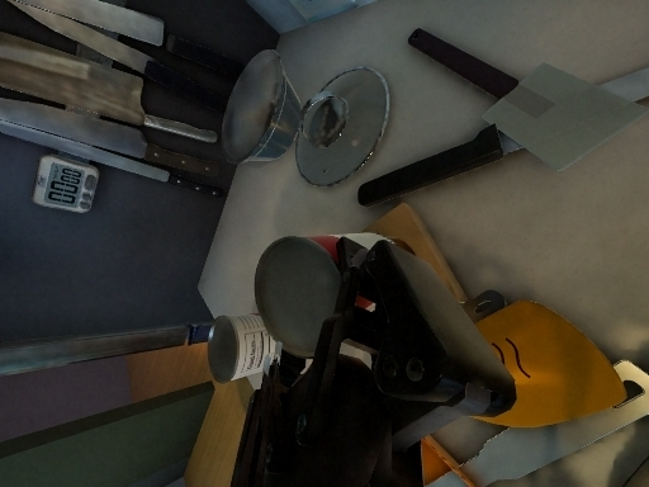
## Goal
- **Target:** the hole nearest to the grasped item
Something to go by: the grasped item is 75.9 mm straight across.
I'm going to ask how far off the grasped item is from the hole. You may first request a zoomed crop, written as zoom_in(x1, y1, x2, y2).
zoom_in(200, 120, 460, 380)
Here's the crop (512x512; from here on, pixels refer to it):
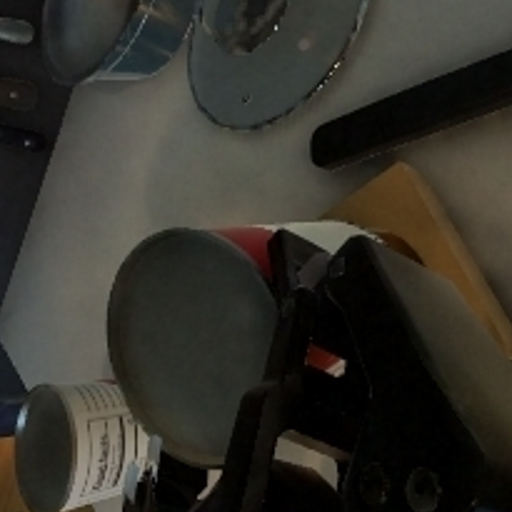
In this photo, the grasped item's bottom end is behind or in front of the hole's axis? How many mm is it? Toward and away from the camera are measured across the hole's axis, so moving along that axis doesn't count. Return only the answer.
8 mm behind
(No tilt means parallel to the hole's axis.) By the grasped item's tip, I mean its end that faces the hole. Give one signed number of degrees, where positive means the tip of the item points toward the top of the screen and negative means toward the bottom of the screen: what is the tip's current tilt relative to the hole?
11
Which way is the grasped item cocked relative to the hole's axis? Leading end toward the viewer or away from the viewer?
Away
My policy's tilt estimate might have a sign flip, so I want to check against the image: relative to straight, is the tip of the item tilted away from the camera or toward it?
The tip is tilted away from the camera.
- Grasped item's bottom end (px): (332, 293)
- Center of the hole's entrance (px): (359, 300)
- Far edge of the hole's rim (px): (298, 294)
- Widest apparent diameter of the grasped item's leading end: 152 px
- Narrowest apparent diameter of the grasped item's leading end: 135 px
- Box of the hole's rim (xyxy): [298, 227, 434, 376]
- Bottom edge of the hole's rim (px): (354, 375)
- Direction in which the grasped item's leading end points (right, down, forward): [0.57, -0.07, 0.82]
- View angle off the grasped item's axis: 26 degrees
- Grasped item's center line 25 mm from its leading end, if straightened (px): (304, 291)
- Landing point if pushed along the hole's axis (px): (346, 294)
